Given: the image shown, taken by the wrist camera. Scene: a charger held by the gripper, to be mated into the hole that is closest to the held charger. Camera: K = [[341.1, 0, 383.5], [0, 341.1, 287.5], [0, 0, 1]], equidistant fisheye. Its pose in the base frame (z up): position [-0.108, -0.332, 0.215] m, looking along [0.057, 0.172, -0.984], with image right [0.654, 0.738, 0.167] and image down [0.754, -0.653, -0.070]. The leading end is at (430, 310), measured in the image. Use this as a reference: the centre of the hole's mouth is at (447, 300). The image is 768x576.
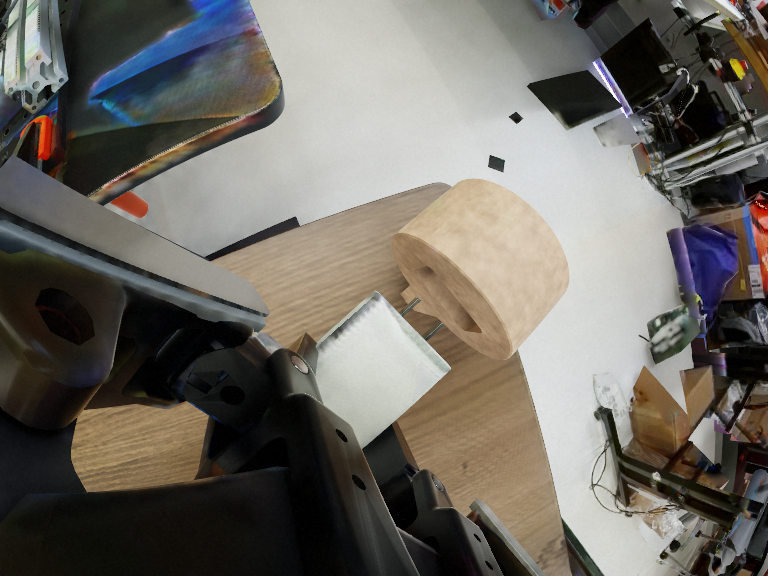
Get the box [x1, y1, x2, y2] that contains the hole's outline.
[412, 264, 484, 333]
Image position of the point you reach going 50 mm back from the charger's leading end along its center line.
(328, 403)
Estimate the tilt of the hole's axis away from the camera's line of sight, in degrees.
74°
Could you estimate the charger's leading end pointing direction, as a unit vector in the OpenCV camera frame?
[0.74, -0.67, 0.07]
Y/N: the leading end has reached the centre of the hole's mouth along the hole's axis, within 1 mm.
No
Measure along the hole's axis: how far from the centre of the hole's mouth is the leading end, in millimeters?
14.5 mm
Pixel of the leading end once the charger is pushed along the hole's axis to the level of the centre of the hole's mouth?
(458, 284)
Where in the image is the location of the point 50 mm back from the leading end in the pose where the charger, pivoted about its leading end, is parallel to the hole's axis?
(325, 405)
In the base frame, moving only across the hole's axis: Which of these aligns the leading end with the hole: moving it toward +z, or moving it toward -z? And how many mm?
-z, 24.5 mm
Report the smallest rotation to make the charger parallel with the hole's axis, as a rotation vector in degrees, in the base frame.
[-6, 0, -1]
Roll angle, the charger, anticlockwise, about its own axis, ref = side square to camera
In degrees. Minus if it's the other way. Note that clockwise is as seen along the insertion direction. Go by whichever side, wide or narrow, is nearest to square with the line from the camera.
-12
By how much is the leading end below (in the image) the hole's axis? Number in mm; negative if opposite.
-1.8
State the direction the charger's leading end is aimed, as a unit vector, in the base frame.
[-0.02, 1.00, 0.10]
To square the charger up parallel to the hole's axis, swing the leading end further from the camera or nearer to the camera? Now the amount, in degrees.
Further, 6°
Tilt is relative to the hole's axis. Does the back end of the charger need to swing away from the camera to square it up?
No
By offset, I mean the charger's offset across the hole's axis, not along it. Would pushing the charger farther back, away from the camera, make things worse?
No
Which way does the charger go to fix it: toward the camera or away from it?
Away from the camera, 25.4 mm.
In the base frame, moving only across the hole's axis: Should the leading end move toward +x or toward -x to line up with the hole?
+x
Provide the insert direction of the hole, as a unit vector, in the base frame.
[0.00, 1.00, 0.00]
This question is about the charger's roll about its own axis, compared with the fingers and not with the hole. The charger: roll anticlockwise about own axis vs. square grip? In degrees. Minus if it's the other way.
7
